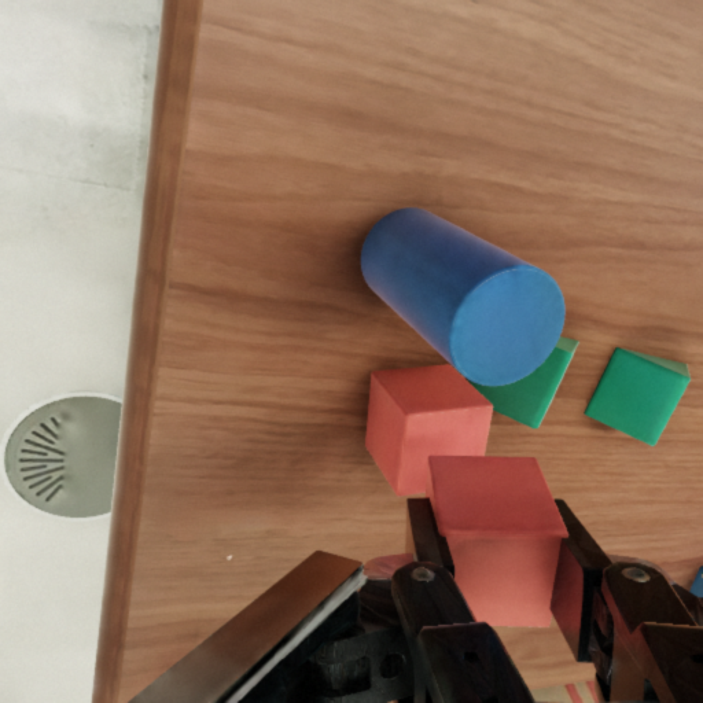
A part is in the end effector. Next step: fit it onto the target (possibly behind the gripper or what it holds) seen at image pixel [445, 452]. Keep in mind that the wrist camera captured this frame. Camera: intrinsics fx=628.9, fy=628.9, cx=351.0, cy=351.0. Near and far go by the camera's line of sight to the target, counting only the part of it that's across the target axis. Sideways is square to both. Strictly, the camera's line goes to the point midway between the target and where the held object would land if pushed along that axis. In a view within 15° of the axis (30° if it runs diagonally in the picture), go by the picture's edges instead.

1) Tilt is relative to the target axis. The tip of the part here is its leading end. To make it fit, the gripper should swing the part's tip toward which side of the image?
Left
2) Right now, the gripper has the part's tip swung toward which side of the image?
Right
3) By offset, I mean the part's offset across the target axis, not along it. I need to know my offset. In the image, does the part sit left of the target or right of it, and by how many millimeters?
Left of it, 1.6 mm
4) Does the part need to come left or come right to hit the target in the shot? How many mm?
Right, 1.6 mm
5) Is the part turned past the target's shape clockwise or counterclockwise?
counterclockwise
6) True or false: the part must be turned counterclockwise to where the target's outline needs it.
False
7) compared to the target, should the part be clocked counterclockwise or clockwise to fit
clockwise
